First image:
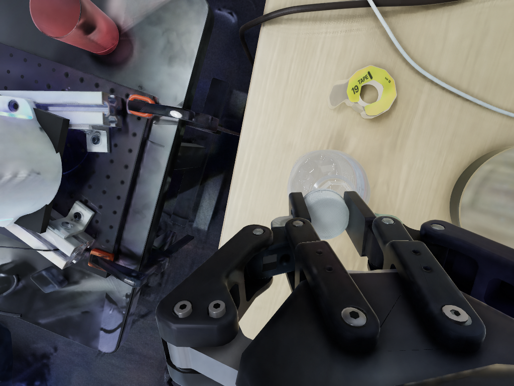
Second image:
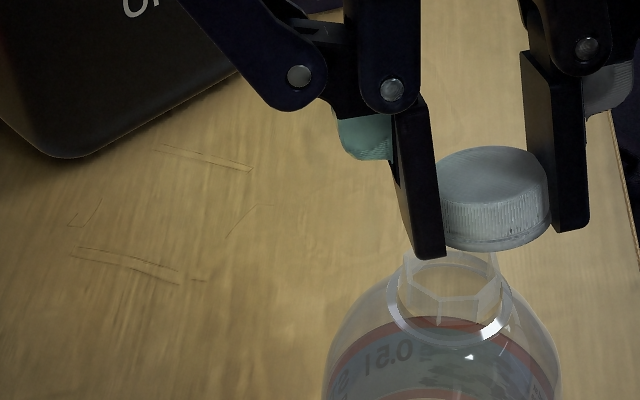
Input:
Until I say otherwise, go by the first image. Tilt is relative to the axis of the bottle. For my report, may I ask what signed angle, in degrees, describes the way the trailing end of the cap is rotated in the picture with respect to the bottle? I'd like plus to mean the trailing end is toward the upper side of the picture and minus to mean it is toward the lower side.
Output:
-13°
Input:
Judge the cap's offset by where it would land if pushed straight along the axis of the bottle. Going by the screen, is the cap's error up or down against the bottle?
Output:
The error is down on the screen.
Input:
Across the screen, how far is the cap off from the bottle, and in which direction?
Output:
9.4 mm to the left
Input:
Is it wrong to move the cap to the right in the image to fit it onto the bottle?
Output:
No
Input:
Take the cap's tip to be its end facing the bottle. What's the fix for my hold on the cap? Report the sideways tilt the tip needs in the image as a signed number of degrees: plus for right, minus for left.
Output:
6°
